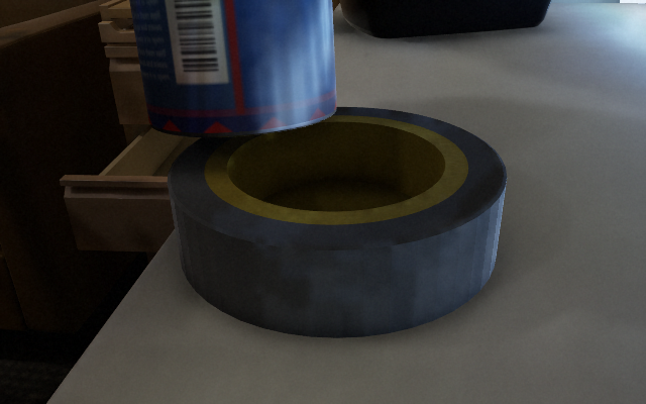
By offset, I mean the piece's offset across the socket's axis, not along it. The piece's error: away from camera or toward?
Away from the camera.
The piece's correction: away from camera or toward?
Toward the camera.
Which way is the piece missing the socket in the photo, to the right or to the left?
It's missing it to the left.
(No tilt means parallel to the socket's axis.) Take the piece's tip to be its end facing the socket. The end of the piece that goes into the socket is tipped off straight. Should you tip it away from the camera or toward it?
away
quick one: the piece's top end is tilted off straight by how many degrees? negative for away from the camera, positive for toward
-8°
